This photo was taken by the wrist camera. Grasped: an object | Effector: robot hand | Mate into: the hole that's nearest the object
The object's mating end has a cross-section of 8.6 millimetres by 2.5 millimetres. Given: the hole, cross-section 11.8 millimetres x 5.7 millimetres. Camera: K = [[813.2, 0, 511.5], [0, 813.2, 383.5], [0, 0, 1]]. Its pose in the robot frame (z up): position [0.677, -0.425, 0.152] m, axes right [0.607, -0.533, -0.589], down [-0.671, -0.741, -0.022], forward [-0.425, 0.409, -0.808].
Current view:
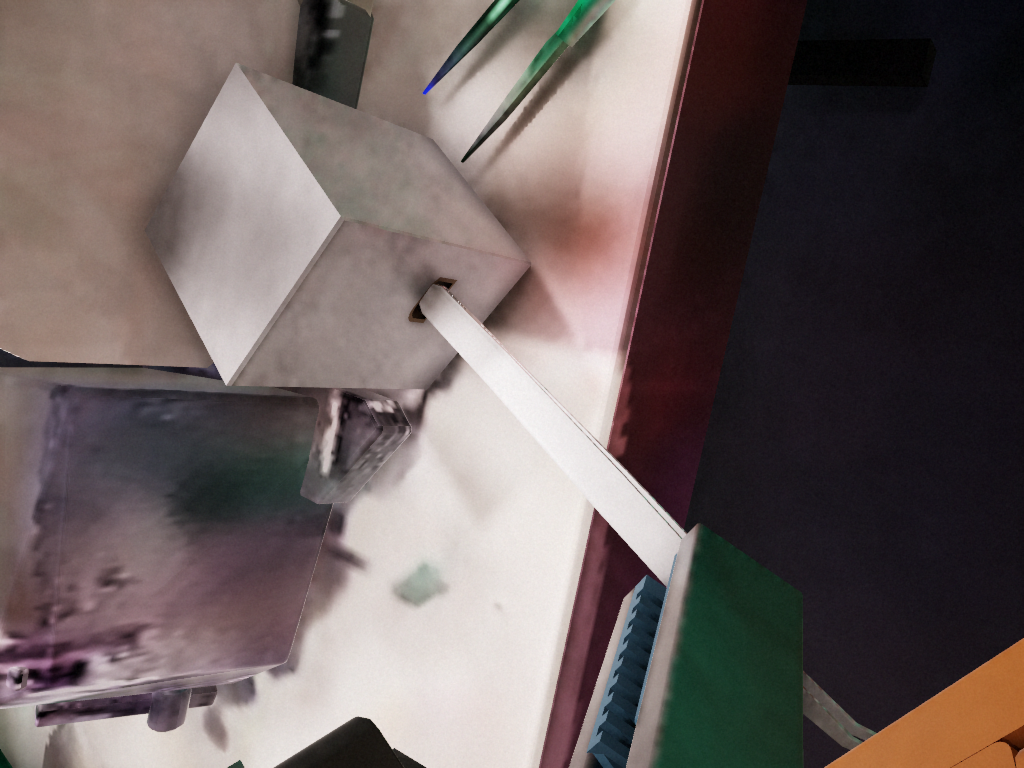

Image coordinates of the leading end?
(427, 294)
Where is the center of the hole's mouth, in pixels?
(430, 300)
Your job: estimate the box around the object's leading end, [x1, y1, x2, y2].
[417, 281, 438, 306]
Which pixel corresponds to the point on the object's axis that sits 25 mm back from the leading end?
(498, 368)
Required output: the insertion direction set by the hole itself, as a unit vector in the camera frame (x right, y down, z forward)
[-0.53, -0.74, 0.41]
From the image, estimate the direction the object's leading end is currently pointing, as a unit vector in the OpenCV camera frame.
[-0.65, -0.69, 0.31]
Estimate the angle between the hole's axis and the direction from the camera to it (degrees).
58
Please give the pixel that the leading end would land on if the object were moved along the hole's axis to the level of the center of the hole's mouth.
(426, 292)
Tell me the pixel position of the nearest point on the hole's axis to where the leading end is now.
(431, 302)
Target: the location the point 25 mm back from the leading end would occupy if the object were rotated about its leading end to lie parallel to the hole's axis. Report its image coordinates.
(484, 374)
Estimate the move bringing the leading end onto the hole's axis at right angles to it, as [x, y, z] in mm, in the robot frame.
[-2.2, 0.0, -3.1]
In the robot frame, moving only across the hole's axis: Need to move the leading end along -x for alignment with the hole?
Yes
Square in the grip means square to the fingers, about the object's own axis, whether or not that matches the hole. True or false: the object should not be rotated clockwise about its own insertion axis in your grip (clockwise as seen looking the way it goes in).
True
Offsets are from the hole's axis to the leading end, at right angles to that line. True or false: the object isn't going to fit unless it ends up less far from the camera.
False
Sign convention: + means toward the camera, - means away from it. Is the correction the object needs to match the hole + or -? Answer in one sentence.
The correction is -.
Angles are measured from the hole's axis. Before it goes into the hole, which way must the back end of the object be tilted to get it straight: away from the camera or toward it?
The back end must be tilted 5° toward the camera.
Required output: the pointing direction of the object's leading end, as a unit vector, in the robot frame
[-0.07, 0.99, 0.15]
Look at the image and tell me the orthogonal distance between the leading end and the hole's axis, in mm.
4
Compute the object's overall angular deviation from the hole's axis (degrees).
9
